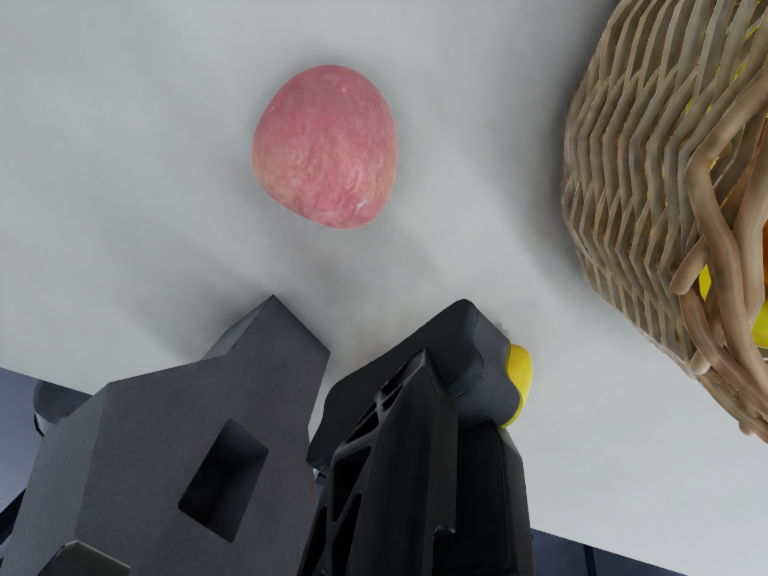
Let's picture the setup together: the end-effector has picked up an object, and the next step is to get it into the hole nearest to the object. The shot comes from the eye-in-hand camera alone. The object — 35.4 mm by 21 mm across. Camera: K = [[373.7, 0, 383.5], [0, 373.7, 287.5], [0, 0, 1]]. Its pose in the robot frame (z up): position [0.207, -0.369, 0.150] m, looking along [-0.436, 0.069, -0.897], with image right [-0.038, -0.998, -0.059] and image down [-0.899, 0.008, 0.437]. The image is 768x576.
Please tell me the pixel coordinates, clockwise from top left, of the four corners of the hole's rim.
(229,415), (270,450), (231,545), (175,507)
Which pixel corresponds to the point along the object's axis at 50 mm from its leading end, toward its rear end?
(440,378)
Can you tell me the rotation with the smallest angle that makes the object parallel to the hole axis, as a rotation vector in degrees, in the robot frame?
[7, 5, -7]
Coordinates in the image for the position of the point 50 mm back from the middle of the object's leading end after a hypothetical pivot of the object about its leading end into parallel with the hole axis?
(451,373)
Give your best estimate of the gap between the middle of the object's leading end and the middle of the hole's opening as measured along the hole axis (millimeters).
33 mm
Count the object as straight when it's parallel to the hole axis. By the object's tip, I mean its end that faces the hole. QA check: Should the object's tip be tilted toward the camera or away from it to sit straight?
The tip should be tilted 11° toward the camera.
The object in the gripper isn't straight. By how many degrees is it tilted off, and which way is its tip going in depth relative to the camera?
11°, tip away from the camera
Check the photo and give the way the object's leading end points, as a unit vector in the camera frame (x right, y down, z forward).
[-0.69, 0.55, 0.47]
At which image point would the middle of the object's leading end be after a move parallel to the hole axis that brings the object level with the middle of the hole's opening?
(273,472)
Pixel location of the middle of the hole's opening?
(229,473)
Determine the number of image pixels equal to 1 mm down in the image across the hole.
2.9
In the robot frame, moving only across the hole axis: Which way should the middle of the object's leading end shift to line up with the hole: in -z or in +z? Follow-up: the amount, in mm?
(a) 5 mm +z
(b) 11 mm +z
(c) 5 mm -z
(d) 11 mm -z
b
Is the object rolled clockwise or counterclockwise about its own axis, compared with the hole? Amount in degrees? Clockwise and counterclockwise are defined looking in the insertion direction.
counterclockwise, 1 degree
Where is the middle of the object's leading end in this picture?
(335,437)
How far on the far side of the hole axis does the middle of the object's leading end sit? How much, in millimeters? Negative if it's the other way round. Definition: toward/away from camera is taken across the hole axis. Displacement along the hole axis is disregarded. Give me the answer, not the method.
18
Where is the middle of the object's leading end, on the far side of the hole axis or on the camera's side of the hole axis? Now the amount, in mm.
far side, 18 mm
